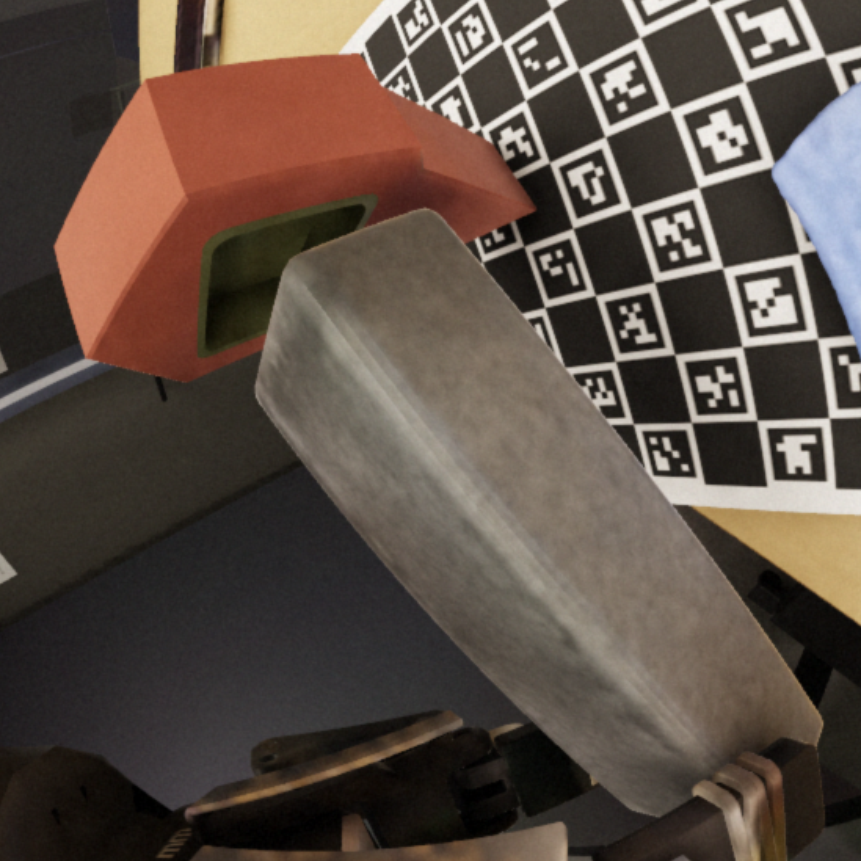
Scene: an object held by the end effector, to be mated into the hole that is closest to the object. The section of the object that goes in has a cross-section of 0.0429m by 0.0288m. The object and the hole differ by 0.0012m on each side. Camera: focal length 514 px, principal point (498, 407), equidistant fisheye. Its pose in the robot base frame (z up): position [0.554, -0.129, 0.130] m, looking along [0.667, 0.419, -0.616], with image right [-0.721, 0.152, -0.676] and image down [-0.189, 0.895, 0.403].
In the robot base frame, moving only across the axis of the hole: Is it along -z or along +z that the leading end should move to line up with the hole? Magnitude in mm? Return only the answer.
0 mm

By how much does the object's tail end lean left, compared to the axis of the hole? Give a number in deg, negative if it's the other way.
-8

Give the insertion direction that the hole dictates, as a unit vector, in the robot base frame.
[0.53, -0.85, 0.00]

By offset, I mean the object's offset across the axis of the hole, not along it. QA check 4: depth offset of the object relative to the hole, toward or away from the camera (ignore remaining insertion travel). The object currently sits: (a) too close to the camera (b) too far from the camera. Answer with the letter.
a

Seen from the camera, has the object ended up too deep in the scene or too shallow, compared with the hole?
Too shallow

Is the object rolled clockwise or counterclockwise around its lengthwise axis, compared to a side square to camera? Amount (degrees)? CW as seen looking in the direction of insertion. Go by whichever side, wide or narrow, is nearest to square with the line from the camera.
31 degrees clockwise

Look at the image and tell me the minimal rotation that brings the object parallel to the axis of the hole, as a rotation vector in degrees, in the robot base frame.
[6, 4, -4]

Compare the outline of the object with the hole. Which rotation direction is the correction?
Counterclockwise

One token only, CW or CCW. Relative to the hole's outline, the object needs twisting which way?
CCW

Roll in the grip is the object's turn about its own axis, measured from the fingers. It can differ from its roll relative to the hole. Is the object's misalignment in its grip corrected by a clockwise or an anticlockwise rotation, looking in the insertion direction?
Anticlockwise

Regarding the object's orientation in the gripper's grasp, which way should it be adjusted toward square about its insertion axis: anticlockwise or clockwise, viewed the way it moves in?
Anticlockwise

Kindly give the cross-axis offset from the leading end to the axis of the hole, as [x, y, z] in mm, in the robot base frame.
[15.2, 9.5, -0.4]

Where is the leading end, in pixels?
(327, 301)

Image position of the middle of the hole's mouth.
(275, 284)

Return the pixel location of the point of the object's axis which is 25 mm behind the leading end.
(416, 416)

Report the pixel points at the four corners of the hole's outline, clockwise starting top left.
(213, 243), (372, 199), (315, 310), (204, 355)

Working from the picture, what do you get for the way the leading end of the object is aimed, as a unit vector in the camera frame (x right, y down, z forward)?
[-0.63, -0.78, -0.02]

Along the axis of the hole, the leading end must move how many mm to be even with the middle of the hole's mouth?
15 mm

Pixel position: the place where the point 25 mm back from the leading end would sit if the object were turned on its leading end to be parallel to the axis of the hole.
(398, 429)

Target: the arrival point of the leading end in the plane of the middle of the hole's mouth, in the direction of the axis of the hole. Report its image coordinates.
(291, 233)
